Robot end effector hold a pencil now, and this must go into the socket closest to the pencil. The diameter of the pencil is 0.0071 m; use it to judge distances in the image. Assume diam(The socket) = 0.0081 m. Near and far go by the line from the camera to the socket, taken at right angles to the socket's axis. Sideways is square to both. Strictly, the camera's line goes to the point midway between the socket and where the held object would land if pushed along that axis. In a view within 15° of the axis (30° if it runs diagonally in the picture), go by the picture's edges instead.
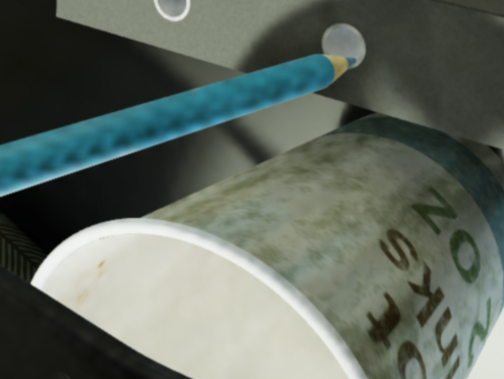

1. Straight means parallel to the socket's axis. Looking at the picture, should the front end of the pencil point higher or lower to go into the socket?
higher
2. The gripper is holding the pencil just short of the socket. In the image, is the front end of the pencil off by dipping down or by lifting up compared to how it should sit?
down
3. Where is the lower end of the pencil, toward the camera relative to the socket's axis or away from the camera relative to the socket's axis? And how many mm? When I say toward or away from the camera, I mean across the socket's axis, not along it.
Toward, 1.7 mm
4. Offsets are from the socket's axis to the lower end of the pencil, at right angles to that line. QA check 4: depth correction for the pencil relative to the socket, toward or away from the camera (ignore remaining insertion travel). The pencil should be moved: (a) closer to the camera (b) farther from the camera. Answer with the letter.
b
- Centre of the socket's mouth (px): (343, 46)
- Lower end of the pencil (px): (354, 60)
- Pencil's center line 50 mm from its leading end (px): (217, 102)
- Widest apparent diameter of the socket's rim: 39 px
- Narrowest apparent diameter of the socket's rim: 34 px
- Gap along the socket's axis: 2.4 mm
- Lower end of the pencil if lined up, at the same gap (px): (338, 49)
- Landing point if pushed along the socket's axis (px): (359, 57)
